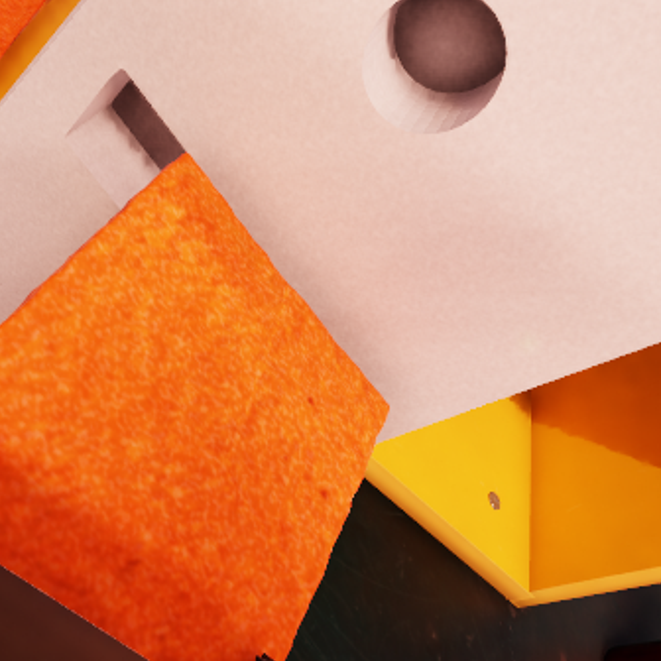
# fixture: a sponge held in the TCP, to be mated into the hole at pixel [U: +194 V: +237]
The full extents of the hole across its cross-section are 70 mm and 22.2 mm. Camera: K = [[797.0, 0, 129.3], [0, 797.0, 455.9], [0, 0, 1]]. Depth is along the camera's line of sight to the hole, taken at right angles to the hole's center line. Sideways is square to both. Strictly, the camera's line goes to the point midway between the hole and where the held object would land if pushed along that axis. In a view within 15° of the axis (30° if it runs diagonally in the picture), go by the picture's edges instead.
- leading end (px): (261, 308)
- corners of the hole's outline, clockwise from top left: (122, 66), (330, 340), (255, 377), (59, 133)
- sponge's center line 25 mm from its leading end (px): (216, 372)
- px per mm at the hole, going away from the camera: 3.9
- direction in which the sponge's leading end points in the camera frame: [0.46, -0.62, 0.64]
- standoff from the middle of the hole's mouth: 5 mm
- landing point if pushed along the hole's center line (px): (269, 297)
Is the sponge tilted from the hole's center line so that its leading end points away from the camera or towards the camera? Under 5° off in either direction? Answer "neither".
neither
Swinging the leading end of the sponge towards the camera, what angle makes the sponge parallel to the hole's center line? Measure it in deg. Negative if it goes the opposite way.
1
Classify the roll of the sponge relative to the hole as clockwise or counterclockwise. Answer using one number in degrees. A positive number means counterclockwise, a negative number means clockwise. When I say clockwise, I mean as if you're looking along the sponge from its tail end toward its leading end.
1
